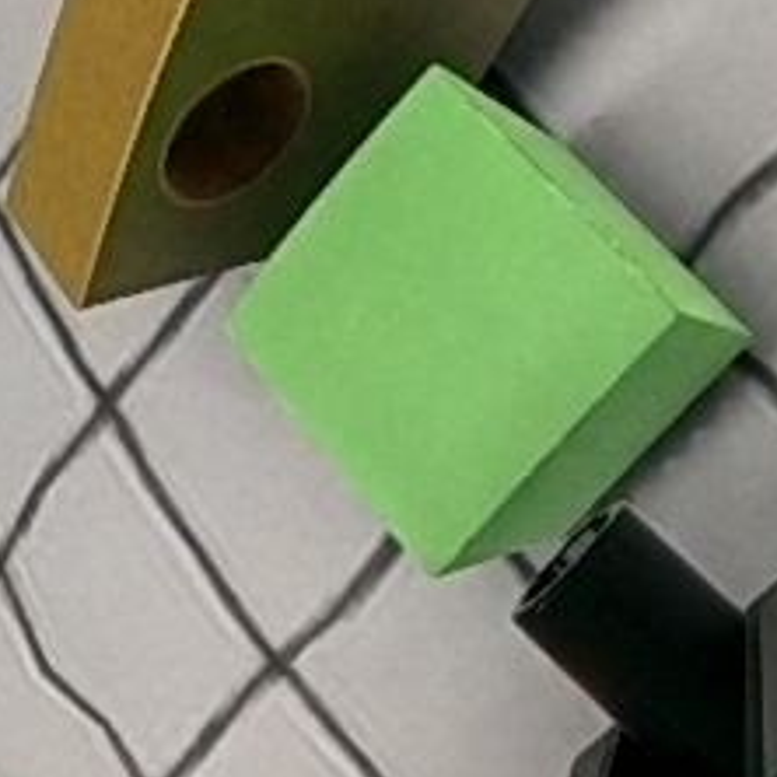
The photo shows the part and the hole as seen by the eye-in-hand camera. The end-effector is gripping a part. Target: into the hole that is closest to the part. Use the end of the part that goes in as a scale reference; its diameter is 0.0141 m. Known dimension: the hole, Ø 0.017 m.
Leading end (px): (565, 557)
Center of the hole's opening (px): (236, 134)
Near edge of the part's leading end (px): (572, 566)
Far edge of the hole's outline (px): (265, 169)
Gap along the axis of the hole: 54 mm
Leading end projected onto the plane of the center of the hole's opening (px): (190, 141)

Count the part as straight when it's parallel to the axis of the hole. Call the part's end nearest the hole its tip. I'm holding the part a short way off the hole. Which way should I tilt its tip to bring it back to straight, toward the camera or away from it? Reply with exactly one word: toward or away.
away

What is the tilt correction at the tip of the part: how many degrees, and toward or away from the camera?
15° away from the camera

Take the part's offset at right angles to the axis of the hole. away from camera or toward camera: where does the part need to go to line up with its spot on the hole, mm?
away from camera, 5 mm
